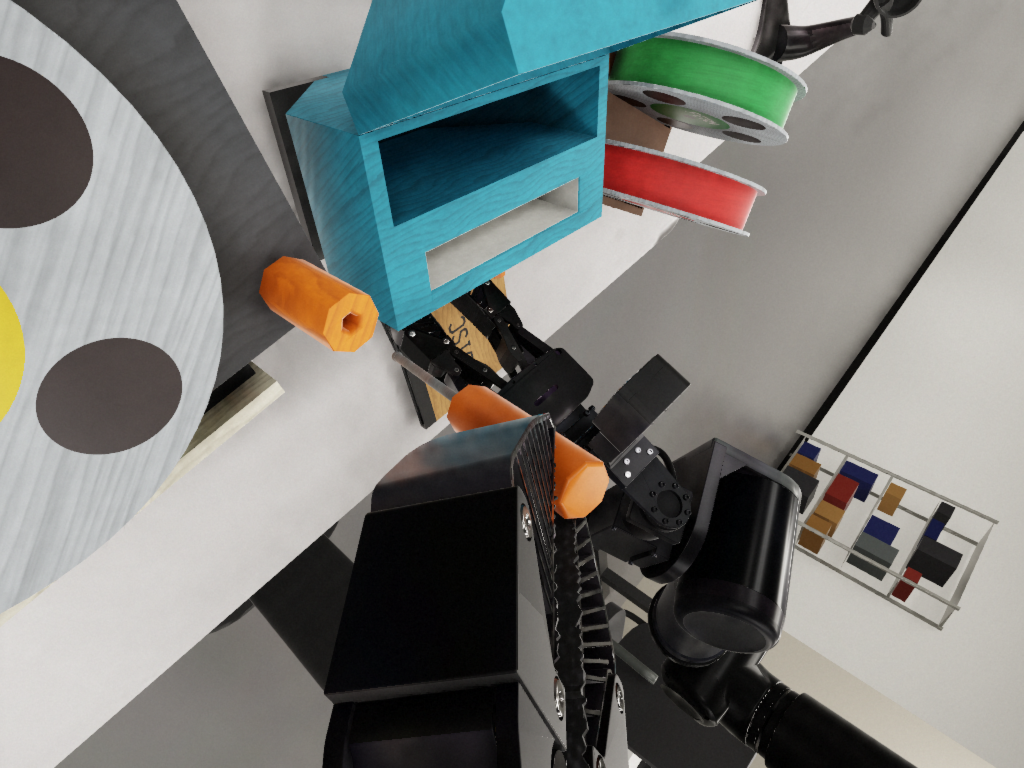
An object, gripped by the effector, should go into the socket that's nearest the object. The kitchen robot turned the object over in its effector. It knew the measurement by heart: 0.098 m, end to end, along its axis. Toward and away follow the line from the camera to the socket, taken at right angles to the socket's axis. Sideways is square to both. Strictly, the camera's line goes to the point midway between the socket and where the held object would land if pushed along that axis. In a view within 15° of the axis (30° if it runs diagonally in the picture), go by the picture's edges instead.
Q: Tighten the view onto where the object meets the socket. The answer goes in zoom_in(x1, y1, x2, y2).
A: zoom_in(330, 270, 500, 440)
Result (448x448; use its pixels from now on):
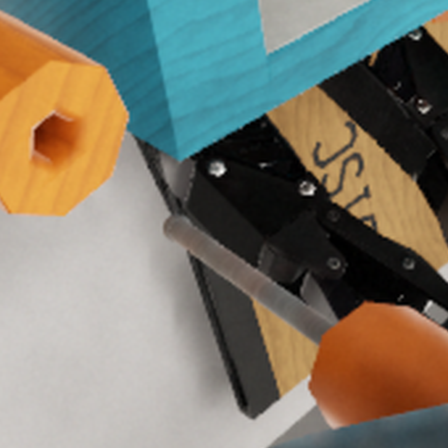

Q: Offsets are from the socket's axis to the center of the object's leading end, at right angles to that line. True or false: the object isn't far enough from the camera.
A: False
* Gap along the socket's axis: 23.4 mm
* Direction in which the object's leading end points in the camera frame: [-0.57, -0.34, 0.74]
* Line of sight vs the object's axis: 31°
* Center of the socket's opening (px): (58, 140)

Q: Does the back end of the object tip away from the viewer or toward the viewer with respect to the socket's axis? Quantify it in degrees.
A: 15° toward

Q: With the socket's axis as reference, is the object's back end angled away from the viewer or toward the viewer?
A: Toward
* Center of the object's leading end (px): (171, 224)
